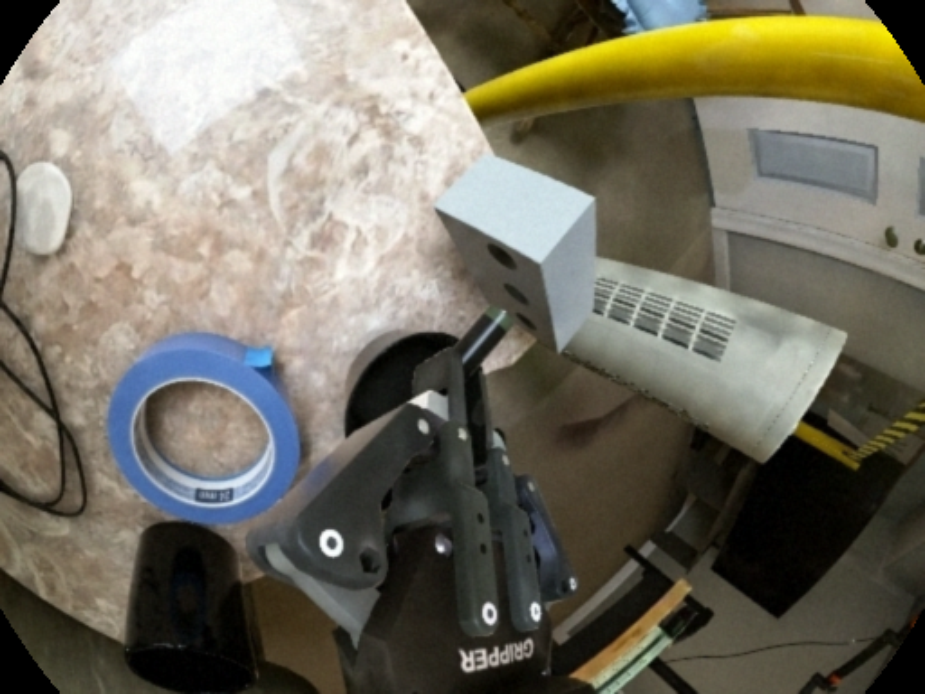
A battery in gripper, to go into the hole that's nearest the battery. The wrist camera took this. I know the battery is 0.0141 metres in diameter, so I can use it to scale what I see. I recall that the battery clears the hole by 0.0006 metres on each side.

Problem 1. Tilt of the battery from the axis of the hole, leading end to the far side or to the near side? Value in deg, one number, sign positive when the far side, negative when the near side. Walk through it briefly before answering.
If it were straight, the battery would be seen about 78° from end-on
It's seen about 80° from end-on
Its tail end leans 80 - 78 = 2° to the far side, so its leading end points to the near side
=> -2
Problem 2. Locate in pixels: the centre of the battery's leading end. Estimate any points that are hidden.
(503, 312)
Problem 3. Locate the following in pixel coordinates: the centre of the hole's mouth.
(516, 294)
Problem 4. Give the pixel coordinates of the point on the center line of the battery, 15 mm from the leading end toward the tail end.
(482, 337)
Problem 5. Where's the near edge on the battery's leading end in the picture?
(505, 309)
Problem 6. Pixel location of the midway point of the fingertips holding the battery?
(451, 371)
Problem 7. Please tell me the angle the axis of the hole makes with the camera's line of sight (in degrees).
74
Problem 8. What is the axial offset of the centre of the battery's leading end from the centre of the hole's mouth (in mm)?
12.3
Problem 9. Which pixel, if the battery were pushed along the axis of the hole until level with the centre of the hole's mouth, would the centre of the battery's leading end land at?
(520, 291)
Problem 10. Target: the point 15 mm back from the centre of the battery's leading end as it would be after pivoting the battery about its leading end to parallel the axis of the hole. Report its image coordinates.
(482, 337)
